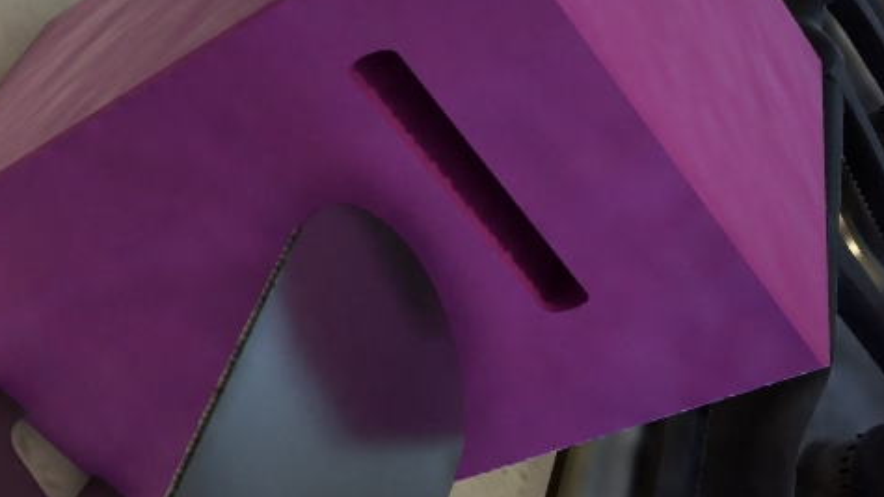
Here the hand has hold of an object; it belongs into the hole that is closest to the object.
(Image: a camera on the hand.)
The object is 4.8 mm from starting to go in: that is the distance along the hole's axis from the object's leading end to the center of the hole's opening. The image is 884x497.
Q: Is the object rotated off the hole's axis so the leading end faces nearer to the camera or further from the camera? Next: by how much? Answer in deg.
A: 1 degree nearer
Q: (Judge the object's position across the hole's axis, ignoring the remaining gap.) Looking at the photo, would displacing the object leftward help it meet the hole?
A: No
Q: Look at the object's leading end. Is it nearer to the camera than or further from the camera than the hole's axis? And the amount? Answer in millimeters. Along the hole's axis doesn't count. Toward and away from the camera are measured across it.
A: 6 mm further
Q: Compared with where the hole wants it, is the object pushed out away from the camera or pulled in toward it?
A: Pushed out
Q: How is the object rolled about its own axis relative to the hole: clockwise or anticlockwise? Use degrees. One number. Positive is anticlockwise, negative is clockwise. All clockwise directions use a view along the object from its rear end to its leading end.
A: -9
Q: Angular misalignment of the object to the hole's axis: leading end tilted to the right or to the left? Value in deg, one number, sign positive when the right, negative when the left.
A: 2
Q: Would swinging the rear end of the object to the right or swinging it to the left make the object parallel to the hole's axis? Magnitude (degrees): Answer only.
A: 2 degrees right
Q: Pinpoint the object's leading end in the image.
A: x=415, y=263
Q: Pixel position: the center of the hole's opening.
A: x=473, y=189
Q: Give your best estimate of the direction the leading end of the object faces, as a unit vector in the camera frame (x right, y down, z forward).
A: [0.28, -0.64, 0.72]
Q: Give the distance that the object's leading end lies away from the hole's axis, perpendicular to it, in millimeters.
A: 7
